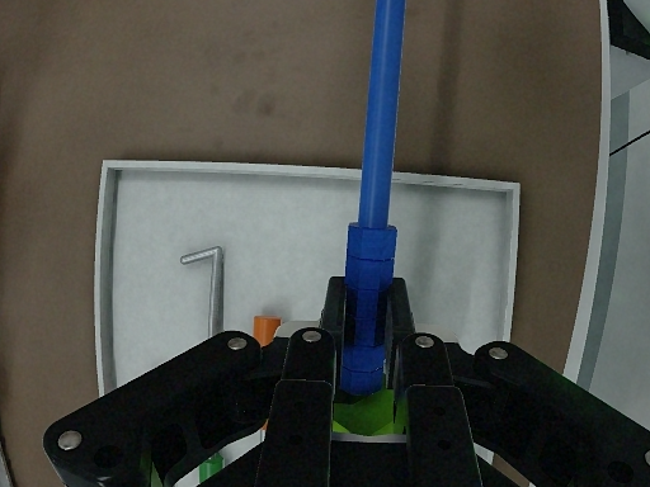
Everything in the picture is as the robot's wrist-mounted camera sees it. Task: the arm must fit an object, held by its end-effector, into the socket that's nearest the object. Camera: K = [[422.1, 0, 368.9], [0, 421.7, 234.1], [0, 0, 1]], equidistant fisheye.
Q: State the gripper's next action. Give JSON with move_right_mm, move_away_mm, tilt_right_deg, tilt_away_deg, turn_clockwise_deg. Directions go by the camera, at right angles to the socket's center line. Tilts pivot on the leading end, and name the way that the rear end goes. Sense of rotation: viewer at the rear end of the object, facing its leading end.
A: {"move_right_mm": -6.0, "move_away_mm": -1.4, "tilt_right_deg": -1, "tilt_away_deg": -4, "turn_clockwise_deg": 0}

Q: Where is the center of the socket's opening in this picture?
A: (342, 388)

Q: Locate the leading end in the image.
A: (359, 384)

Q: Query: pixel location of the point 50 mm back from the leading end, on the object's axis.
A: (370, 254)

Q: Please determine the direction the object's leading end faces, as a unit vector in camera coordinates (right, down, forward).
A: [-0.08, 0.98, 0.17]

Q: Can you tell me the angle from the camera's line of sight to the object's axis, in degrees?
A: 60°

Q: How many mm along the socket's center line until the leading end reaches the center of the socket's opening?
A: 1.3 mm

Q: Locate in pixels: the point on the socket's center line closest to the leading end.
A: (343, 386)

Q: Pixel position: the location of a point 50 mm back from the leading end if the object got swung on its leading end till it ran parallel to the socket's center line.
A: (367, 257)

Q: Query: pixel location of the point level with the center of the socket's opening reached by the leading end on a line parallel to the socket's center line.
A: (359, 387)
